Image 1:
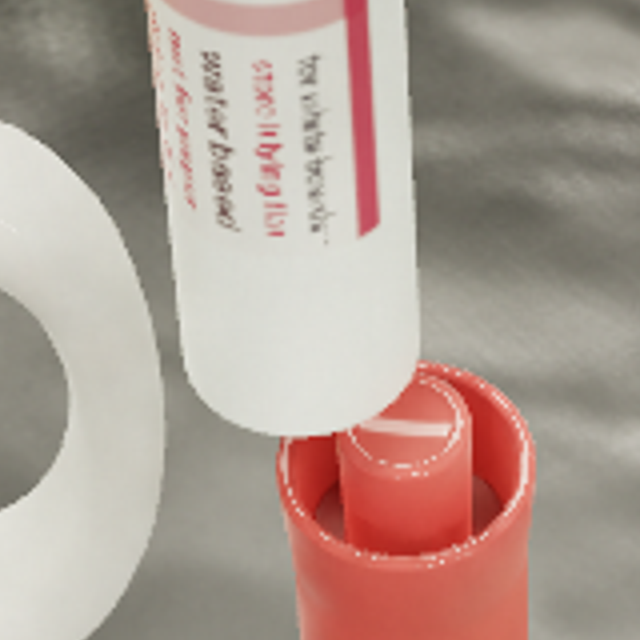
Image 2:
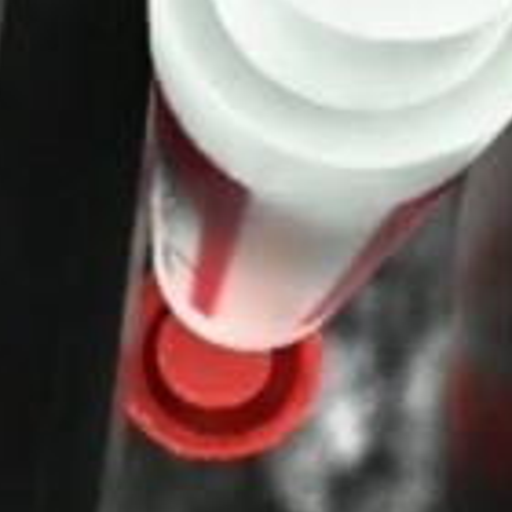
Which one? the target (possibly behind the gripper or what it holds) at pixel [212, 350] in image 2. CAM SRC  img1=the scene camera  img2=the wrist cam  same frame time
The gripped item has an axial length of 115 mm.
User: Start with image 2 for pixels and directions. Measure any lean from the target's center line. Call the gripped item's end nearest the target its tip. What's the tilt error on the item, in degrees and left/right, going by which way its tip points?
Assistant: 5° left
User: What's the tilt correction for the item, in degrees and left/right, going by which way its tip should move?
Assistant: 5° right
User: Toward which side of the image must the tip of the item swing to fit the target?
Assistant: Right
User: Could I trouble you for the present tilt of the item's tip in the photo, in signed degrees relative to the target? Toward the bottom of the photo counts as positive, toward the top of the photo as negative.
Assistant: +2°
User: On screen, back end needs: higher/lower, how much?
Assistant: Lower, 2°
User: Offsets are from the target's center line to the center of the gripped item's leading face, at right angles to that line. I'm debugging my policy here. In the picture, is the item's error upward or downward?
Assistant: Upward
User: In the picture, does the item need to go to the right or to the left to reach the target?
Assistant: It needs to go to the left.
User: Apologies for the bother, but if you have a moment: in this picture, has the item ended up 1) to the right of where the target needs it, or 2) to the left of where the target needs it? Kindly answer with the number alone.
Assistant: 1
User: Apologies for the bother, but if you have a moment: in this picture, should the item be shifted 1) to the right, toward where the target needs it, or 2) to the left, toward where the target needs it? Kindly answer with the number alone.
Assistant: 2
